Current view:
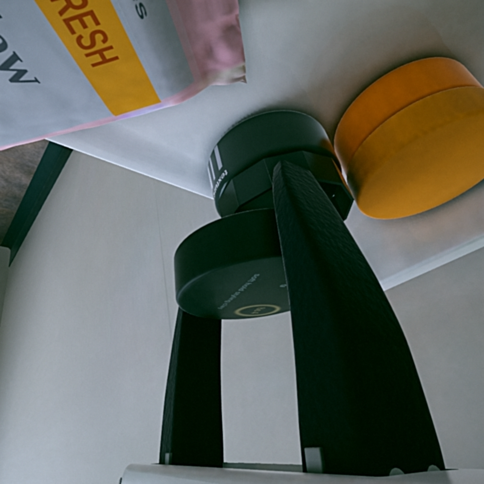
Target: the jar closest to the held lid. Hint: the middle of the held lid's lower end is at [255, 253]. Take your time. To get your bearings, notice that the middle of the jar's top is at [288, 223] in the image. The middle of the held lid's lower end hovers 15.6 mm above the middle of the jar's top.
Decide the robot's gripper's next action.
Tilt the held lid's rear end 4° right, pivoting on its leading end. Shift the held lid 19.0 mm right and 9.8 mm away from the camera. Then slide it straight on.
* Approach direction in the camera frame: [-0.21, -0.85, 0.48]
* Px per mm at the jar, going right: 2.0
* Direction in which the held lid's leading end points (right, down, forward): [-0.14, -0.87, 0.48]
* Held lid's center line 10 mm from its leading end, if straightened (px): [260, 273]
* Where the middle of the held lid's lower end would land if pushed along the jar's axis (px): [248, 225]
